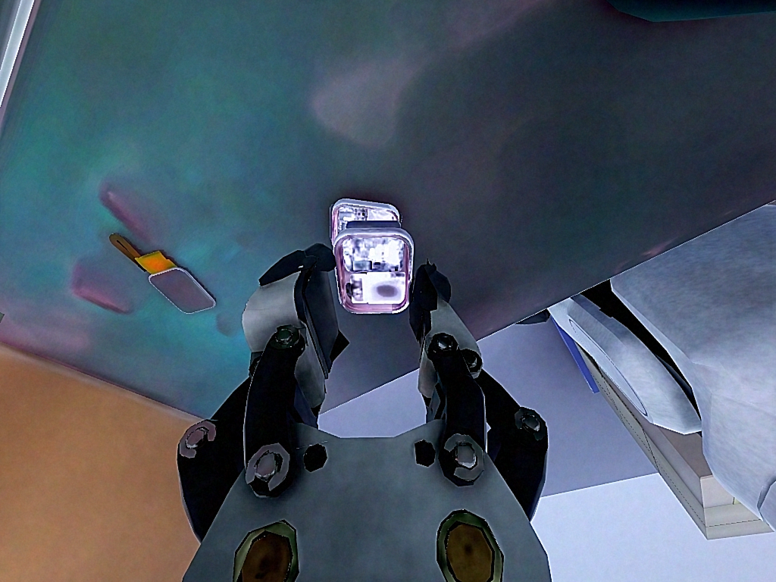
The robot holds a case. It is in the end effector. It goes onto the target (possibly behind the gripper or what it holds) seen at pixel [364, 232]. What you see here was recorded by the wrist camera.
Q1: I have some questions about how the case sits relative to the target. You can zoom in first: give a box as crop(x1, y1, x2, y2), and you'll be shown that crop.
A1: crop(290, 150, 500, 360)
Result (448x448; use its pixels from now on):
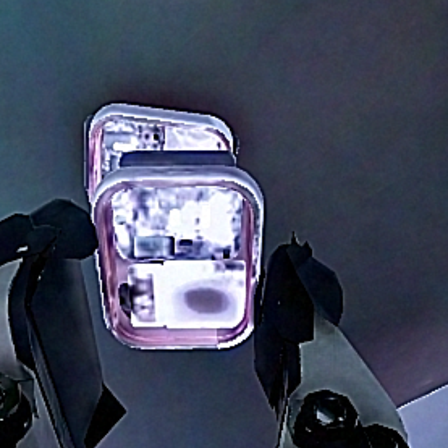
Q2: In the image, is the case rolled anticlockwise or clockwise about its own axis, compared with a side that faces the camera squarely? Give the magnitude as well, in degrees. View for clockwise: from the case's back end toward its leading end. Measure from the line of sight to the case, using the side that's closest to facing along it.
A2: 5 degrees anticlockwise
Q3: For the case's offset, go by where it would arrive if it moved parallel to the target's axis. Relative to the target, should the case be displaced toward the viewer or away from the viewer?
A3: Away from the viewer
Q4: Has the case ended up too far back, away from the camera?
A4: No
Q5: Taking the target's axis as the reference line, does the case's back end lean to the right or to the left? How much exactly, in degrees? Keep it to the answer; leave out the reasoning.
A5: 1 degree left
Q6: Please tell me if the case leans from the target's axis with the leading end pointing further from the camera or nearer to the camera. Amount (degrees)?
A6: 5 degrees further
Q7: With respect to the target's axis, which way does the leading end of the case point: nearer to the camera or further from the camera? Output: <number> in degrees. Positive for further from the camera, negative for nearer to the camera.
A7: 5
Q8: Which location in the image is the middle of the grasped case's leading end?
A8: [180, 247]
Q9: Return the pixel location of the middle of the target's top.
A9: [158, 176]
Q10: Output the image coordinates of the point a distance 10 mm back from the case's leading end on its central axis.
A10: [179, 267]
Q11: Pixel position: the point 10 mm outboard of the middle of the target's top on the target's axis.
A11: [157, 191]
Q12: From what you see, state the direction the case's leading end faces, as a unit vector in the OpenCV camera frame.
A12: [-0.02, -0.54, 0.84]
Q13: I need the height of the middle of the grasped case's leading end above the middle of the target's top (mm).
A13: 48.1
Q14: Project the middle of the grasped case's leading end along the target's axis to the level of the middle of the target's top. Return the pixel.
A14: [183, 166]
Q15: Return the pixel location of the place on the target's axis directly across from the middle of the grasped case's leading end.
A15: [149, 259]
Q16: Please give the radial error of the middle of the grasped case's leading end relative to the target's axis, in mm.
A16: 8.8
